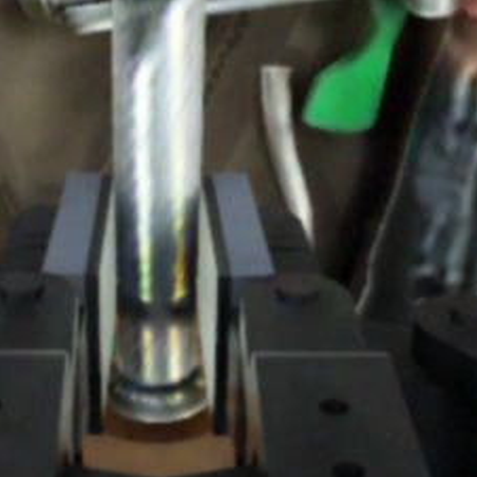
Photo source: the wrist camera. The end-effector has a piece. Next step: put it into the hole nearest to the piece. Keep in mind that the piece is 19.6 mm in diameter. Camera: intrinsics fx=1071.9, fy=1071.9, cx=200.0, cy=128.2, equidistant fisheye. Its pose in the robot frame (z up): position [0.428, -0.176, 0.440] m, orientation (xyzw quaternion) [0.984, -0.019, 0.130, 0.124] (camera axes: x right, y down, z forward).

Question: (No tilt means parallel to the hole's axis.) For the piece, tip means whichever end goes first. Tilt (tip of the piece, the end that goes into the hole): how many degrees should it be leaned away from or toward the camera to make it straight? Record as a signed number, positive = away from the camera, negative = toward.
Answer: -13°
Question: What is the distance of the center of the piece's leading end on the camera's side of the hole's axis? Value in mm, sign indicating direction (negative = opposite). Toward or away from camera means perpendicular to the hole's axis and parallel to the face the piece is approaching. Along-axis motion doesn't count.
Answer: -0.3
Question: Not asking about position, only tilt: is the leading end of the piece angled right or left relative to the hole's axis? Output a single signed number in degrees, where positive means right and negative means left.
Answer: -1
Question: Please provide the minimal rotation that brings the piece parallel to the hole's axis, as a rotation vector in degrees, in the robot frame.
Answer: [-13, 0, -2]
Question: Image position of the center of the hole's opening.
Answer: (157, 405)
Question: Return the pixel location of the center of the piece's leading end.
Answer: (156, 384)
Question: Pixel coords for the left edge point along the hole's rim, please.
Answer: (82, 406)
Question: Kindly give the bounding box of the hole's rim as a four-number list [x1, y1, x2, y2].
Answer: [84, 371, 231, 443]
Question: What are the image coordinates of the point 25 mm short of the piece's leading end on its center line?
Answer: (156, 255)
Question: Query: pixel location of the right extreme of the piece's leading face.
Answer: (218, 383)
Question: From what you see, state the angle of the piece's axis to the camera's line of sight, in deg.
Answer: 49
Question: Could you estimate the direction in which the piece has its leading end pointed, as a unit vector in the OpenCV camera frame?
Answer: [-0.03, 0.89, 0.46]
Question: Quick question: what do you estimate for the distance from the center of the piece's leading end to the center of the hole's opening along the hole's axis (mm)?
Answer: 3.7
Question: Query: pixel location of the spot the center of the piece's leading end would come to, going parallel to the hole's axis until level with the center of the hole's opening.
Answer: (156, 404)
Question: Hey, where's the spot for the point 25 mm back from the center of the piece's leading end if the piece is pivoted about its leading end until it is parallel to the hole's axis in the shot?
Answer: (152, 237)
